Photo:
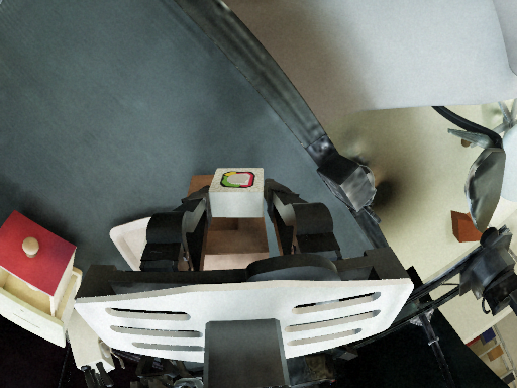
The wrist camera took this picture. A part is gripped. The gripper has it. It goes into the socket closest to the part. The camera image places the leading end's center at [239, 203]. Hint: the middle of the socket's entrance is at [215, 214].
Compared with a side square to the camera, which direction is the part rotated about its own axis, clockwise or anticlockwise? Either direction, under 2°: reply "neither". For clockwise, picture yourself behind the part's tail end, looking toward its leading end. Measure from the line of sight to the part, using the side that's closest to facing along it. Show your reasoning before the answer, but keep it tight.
Across its leading end, its midline runs from [215, 203] to [263, 203]
Square to the camera, that would run from [215, 205] to [263, 202]
So it's rolled about 6° clockwise
Answer: clockwise
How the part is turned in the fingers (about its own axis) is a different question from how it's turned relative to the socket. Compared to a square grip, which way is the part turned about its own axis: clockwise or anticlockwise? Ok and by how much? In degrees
clockwise, 6°
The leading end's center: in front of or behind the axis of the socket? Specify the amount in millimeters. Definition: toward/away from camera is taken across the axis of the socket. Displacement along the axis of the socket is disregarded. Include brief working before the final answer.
Leading end at [239, 203], socket at [215, 214]
Gap along the axis ≈ 13.9 mm
Pushed straight in, it lands at [240, 217]
Its miss has a component of 5.2 px toward the viewer
Scale that way ≈ 0.81 px/mm
Offset = 5.2 / 0.81 = 6.4 mm
Answer: in front, 6.4 mm
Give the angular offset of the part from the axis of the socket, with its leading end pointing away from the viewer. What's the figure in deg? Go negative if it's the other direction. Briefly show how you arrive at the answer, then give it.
If it were straight, the part would be seen about 52° from end-on
It's seen about 57° from end-on
Its tail end leans 57 - 52 = 5° away from the viewer, so its leading end points toward the viewer
Answer: -5
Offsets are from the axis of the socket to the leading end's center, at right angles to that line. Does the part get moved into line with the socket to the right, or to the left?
left
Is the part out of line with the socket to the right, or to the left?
right
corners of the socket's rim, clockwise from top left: [195, 201], [238, 199], [238, 230], [189, 231]
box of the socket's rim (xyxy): [189, 199, 238, 231]
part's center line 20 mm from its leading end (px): [237, 180]
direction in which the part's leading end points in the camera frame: [0.01, 0.86, 0.51]
